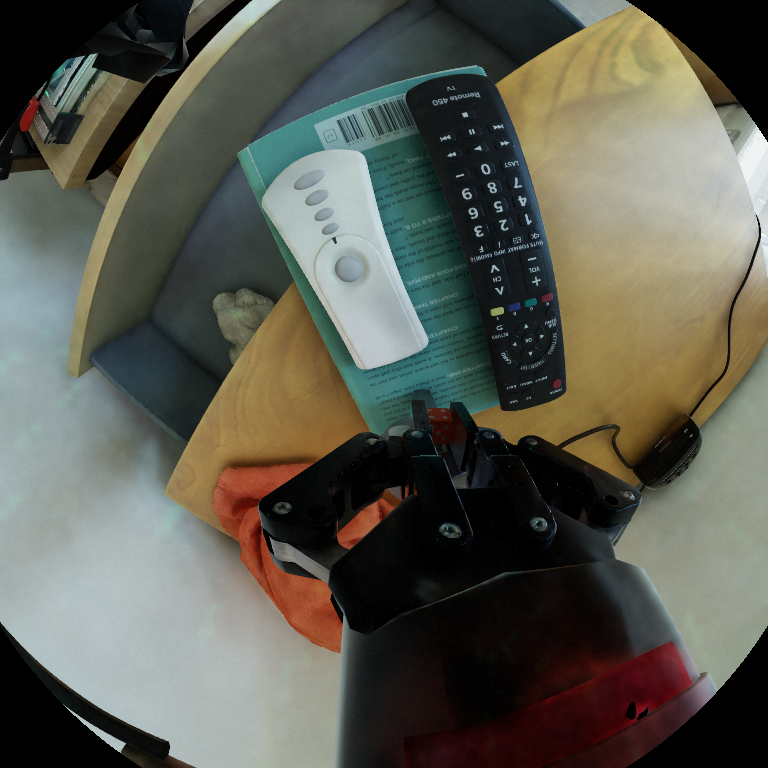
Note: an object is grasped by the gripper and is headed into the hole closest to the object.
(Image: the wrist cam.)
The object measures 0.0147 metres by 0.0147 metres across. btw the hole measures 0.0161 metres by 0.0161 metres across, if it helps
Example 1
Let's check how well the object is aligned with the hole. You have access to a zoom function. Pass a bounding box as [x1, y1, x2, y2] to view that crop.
[400, 380, 500, 480]
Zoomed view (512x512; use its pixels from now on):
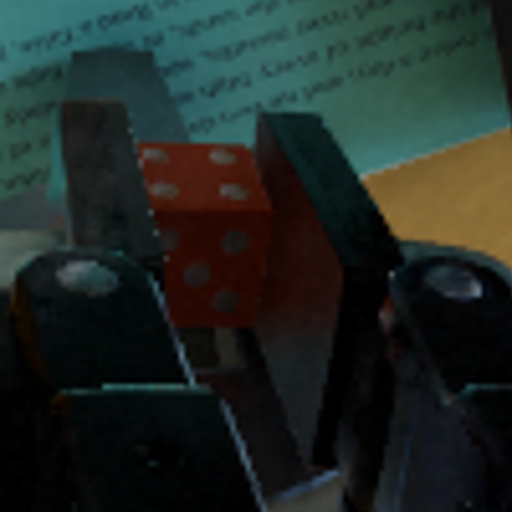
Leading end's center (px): (177, 290)
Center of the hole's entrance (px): (157, 319)
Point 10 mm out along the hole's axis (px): (161, 247)
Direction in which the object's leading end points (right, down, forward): [-0.04, 0.91, 0.42]
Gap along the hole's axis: 2.8 mm
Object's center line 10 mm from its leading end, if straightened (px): (182, 216)
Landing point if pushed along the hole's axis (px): (176, 310)
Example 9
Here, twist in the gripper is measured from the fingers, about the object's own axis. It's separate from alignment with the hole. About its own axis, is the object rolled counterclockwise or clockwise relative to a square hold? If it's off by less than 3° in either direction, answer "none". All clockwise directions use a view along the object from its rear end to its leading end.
none
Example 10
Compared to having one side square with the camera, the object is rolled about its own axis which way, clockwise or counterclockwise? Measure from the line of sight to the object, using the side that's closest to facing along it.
Counterclockwise
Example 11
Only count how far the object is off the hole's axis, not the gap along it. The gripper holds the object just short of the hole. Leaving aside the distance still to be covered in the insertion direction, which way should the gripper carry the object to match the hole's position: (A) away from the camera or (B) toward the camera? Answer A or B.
B
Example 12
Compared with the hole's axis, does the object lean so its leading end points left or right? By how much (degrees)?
4° left
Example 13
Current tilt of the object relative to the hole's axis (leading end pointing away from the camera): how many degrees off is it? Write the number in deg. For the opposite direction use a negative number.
-6
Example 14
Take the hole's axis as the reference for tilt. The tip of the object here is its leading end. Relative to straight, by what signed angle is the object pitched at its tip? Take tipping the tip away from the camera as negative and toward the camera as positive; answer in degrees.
+6°
